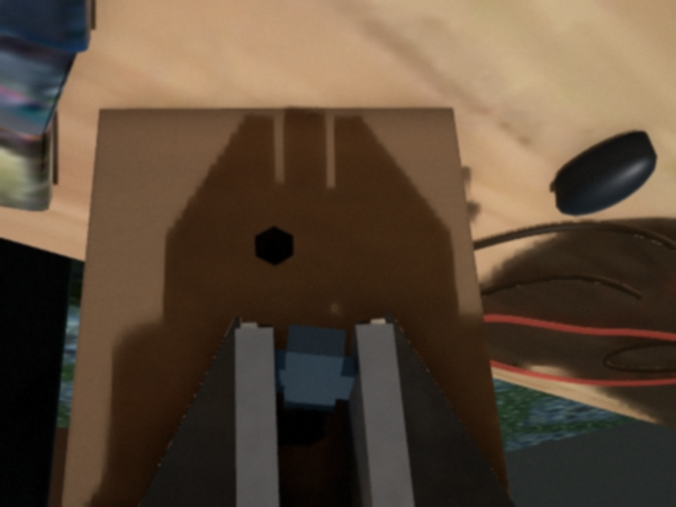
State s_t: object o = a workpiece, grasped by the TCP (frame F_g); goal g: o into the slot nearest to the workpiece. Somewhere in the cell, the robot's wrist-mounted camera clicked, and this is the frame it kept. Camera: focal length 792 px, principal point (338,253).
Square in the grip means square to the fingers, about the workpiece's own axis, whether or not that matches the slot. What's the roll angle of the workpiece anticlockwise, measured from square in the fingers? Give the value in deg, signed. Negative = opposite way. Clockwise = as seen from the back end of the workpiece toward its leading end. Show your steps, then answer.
Across its leading end, its midline runs from (285,393) to (334,398)
Square in the fingers, that would run from (285,396) to (334,394)
So it's rolled about 9° clockwise
Answer: -9
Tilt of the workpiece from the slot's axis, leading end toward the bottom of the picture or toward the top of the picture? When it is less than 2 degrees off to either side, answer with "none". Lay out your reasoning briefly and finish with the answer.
Leading end at (309,395)
20 mm back along its center line: (315,348)
If it were straight, that would be at (314,360)
The difference has a component of 11.4 px toward the top of the picture
At about 5.95 px/mm, that's 11.4 / 5.95 = 1.9 mm
Its back end leans asin(1.9 / 20) = 5° that way, so its leading end points toward the bottom of the picture
Answer: down
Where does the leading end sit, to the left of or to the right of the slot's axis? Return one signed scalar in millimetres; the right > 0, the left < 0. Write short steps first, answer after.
Leading end at (309,395), slot at (278,420)
Gap along the axis ≈ 8.5 mm
Pushed straight in, it lands at (308,408)
Its miss has a component of 29.9 px to the right
Scale that way ≈ 5.25 px/mm
Offset = 29.9 / 5.25 = 5.7 mm
Answer: 5.7
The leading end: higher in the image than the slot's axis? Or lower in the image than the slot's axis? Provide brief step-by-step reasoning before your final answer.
Leading end at (309,395), slot at (278,420)
Gap along the axis ≈ 8.5 mm
Pushed straight in, it lands at (308,408)
Its miss has a component of 13.3 px toward the top of the picture
Scale that way ≈ 5.17 px/mm
Offset = 13.3 / 5.17 = 2.6 mm
Answer: higher
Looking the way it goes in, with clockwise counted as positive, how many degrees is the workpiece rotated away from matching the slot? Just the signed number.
+8
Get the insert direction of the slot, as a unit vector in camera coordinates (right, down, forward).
[-0.07, 0.44, 0.89]
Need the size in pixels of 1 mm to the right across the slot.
5.3
